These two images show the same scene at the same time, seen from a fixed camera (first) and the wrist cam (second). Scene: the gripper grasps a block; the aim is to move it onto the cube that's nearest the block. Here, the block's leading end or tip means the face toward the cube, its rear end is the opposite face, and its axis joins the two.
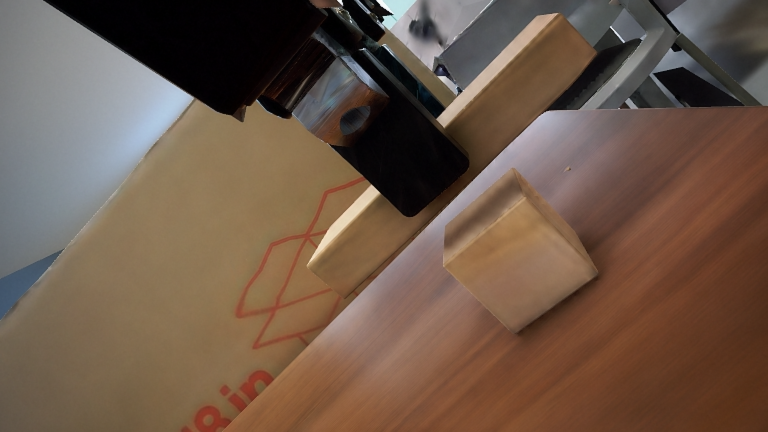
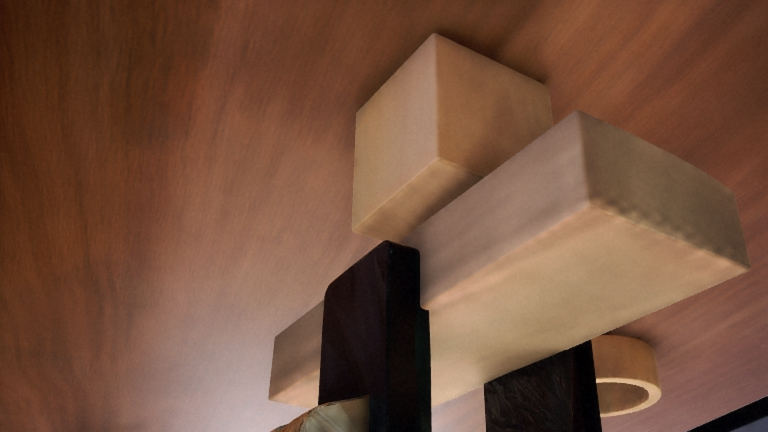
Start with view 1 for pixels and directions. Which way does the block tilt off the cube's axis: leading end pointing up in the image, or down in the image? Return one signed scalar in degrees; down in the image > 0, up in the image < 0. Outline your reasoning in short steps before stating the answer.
Leading end at [457, 178]
10 mm back along its center line: [432, 154]
If it were straight, that would be at [432, 153]
The difference has a component of 0.6 px down in the image
At about 3.65 px/mm, that's 0.6 / 3.65 = 0.2 mm
Its rear end leans asin(0.2 / 10) = 1° that way, so its leading end points up in the image
Final answer: -1
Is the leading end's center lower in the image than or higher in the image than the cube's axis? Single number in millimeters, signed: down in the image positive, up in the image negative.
-2.6
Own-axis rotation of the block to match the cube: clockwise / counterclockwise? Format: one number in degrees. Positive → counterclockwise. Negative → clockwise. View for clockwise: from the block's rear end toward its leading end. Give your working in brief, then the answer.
Across its leading end, its midline runs from [353, 276] to [587, 56]
Matched to the cube, that would run from [354, 275] to [588, 56]
So it's rolled about 1° counterclockwise
Final answer: -1
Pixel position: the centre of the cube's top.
[479, 213]
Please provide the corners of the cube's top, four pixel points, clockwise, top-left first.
[443, 226], [513, 164], [526, 196], [440, 267]
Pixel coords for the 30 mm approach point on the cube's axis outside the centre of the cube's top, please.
[404, 138]
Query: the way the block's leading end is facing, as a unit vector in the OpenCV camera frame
[0.73, 0.67, 0.16]
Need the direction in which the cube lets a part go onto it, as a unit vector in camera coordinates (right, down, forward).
[0.72, 0.68, 0.16]
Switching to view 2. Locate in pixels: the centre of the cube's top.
[454, 221]
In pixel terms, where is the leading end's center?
[459, 269]
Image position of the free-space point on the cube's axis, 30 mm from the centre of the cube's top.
[459, 376]
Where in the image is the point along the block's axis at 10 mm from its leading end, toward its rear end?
[461, 322]
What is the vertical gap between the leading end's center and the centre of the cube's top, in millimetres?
11.4 mm
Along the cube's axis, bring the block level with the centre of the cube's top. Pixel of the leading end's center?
[457, 213]
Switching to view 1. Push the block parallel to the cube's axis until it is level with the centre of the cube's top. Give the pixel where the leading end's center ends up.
[485, 206]
